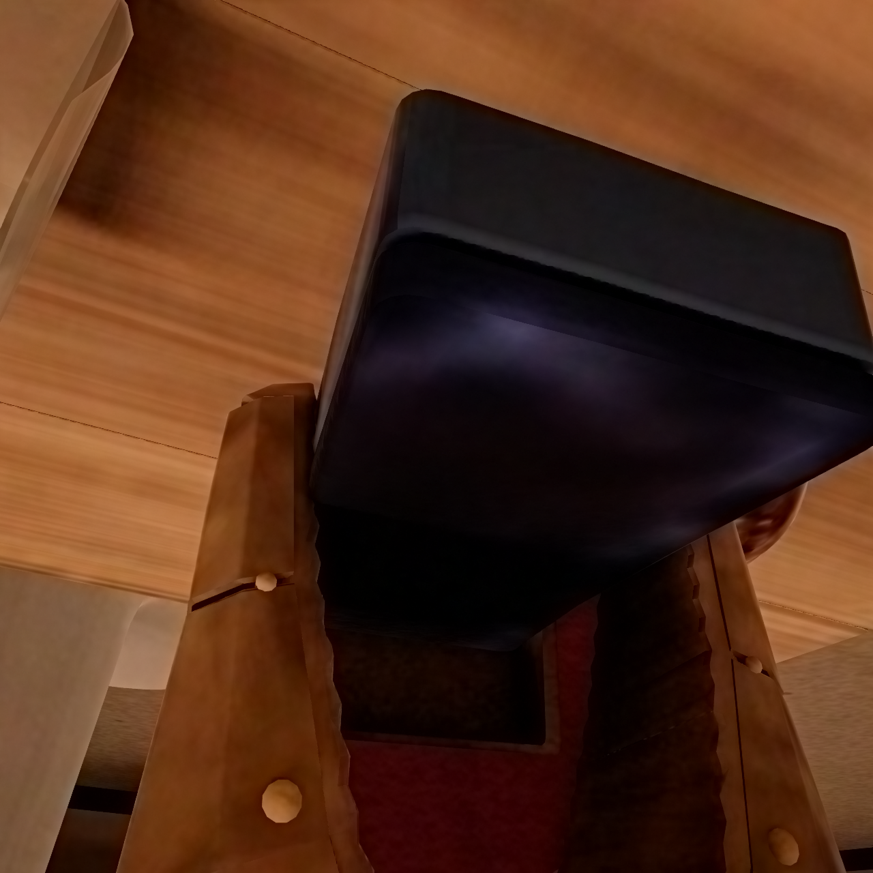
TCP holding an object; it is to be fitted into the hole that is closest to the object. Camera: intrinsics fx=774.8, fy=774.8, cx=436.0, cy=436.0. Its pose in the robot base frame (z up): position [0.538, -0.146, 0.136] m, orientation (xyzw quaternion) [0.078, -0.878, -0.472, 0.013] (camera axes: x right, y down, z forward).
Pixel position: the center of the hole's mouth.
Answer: (418, 663)

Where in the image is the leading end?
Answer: (401, 579)

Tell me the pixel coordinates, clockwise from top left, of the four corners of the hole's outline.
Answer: (298, 585), (541, 608), (546, 745), (277, 724)

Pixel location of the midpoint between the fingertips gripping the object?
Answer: (464, 450)

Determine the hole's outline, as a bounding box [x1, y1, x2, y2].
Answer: [277, 585, 546, 745]

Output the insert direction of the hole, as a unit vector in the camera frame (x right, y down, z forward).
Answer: [-0.15, 0.54, 0.83]

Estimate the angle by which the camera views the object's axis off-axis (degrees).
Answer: 21.2°

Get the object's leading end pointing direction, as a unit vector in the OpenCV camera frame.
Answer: [-0.27, 0.44, 0.86]

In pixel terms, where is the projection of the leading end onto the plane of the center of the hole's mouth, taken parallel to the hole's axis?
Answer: (397, 590)

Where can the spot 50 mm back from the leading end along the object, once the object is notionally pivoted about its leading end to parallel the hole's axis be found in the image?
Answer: (429, 478)

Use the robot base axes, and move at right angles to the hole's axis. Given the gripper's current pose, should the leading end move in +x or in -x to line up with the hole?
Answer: -x

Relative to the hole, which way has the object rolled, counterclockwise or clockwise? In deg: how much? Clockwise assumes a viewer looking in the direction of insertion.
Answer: Clockwise, 0.3°

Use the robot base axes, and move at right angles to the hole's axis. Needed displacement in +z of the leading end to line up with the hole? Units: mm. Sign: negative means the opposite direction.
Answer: +18

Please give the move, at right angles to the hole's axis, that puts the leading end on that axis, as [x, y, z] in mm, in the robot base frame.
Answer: [-6.4, 0.0, 17.9]

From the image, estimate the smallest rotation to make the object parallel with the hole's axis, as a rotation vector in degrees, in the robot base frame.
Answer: [5, 0, 8]

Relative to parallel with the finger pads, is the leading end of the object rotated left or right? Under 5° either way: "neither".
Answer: neither

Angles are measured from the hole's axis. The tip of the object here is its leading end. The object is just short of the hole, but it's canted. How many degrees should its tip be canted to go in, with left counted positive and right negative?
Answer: -8.7°

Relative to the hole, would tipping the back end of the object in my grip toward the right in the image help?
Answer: No

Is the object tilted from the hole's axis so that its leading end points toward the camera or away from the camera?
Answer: Away

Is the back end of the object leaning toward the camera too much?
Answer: Yes

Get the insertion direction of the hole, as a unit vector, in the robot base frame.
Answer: [0.00, 1.00, 0.00]

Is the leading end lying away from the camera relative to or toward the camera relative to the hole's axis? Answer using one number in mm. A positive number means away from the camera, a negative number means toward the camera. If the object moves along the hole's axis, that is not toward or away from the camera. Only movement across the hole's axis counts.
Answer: +16

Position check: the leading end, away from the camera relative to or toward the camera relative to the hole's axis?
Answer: Away

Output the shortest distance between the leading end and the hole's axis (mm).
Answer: 19 mm
